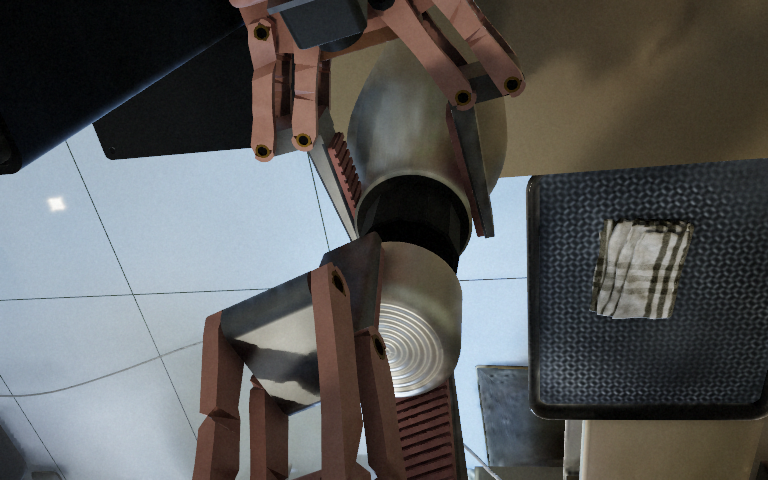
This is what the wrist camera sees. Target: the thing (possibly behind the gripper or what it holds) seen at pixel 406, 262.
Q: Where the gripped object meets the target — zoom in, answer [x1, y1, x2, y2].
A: [290, 160, 520, 390]
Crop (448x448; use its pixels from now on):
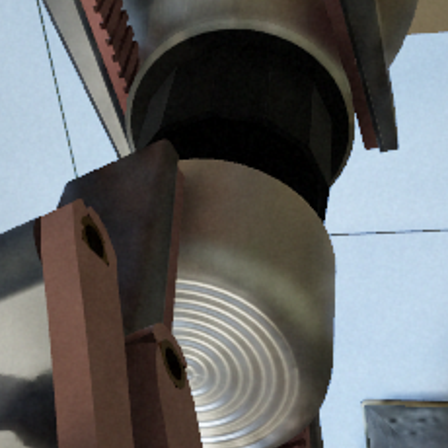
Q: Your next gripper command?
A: Tilt the gripped object's tail end 4° right, pivoting on its leading end. Move the gripped object 1.8 mm toward the camera. Then guide it straight on.
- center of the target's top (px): [226, 199]
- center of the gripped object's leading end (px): [214, 259]
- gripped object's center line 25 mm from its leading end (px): [189, 351]
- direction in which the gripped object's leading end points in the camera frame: [0.19, -0.53, 0.82]
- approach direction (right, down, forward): [0.12, -0.52, 0.85]
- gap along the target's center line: 17.6 mm
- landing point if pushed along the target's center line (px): [223, 206]
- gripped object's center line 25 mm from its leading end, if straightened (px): [199, 349]
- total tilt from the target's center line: 4°
